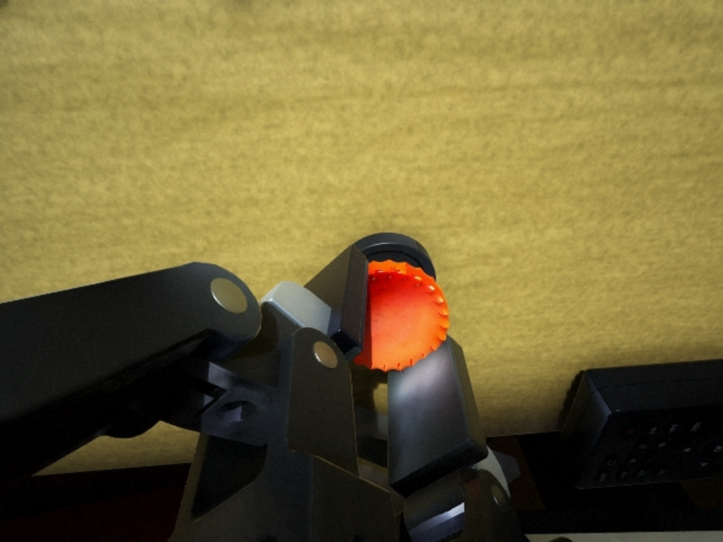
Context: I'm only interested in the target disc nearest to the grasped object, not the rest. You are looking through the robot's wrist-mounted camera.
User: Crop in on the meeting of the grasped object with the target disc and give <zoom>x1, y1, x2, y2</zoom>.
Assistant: <zoom>270, 140, 500, 370</zoom>
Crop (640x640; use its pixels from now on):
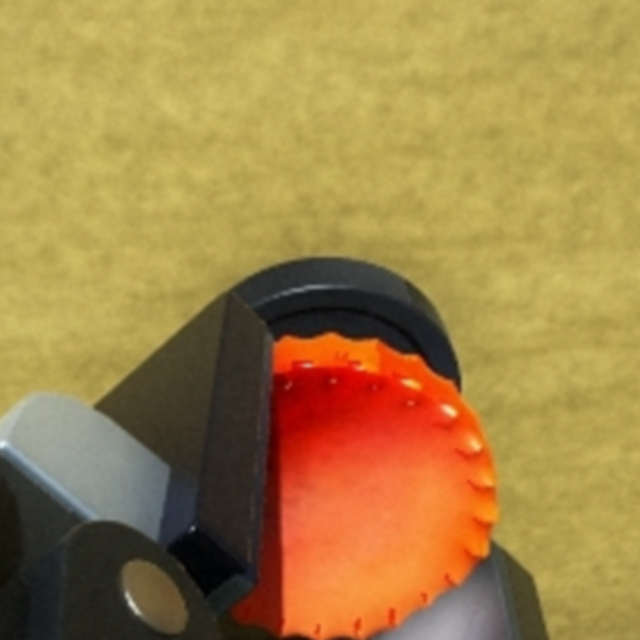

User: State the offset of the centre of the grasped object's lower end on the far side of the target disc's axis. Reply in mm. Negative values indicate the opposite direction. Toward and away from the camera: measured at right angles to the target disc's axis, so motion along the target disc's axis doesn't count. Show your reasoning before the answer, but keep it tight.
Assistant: Leading end at [326, 476], target disc at [323, 405]
Gap along the axis ≈ 19.8 mm
Pushed straight on, it lands at [306, 361]
Its miss has a component of 46.4 px closer to the camera
Scale that way ≈ 7.13 px/mm
Offset = 46.4 / 7.13 = 6.5 mm
=> -6.5

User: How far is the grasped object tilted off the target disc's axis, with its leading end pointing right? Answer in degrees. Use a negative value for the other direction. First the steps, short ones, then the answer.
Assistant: Leading end at [326, 476]
10 mm back along its center line: [325, 537]
If it were straight, that would be at [338, 547]
The difference has a component of 11.1 px left
At about 11.04 px/mm, that's 11.1 / 11.04 = 1.0 mm
Its back end leans asin(1.0 / 10) = 6° that way, so its leading end points right
=> +6

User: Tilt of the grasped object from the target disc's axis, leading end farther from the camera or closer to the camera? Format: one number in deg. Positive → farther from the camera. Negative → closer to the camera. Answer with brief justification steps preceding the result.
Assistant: If it were straight, the grasped object would be seen about 41° from end-on
It's seen about 33° from end-on
Its back end leans 41 - 33 = 8° closer to the camera, so its leading end points farther from the camera
=> +8
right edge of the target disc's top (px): [463, 381]
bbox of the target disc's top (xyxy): [184, 284, 461, 509]
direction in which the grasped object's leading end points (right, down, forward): [0.06, -0.47, 0.88]
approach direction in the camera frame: [-0.06, -0.57, 0.82]
